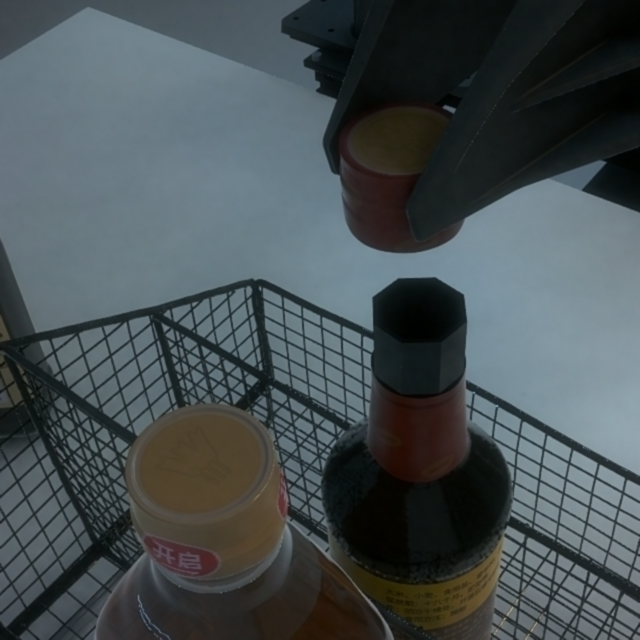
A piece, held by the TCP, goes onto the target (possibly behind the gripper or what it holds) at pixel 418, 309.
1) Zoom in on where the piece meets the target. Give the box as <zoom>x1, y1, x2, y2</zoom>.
<zoom>220, 60, 560, 400</zoom>
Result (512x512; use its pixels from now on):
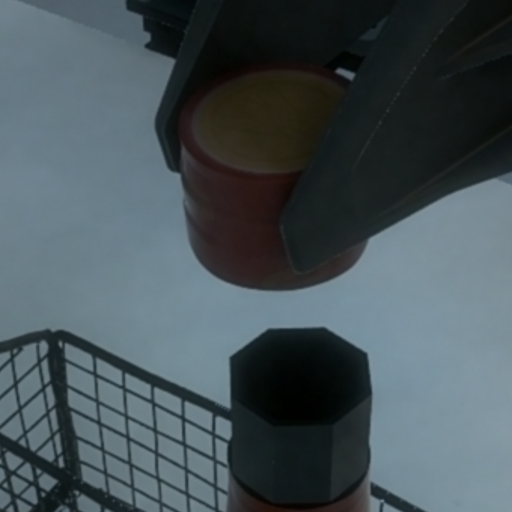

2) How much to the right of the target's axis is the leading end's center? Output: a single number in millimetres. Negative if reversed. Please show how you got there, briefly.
Leading end at (279, 234), target at (299, 375)
Gap along the axis ≈ 26.0 mm
Pushed straight on, it lands at (279, 344)
Its miss has a component of 20.4 px to the left
Scale that way ≈ 5.52 px/mm
Offset = 20.4 / 5.52 = 3.7 mm
Answer: -3.7

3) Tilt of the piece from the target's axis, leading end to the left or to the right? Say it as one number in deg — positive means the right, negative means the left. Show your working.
Leading end at (279, 234)
20 mm back along its center line: (276, 141)
If it were straight, that would be at (279, 138)
The difference has a component of 2.7 px to the left
At about 6.2 px/mm, that's 2.7 / 6.2 = 0.4 mm
Its top leans asin(0.4 / 20) = 1° that way, so its leading end points to the right
Answer: 1

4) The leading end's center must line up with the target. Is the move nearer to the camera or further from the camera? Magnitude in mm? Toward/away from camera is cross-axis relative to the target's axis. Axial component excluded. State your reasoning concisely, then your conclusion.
Leading end at (279, 234), target at (299, 375)
Gap along the axis ≈ 26.0 mm
Pushed straight on, it lands at (279, 344)
Its miss has a component of 30.5 px further from the camera
Scale that way ≈ 3.83 px/mm
Offset = 30.5 / 3.83 = 8.0 mm
Answer: 8.0 mm nearer

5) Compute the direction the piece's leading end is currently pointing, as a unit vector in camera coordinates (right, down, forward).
[0.08, 0.68, 0.73]
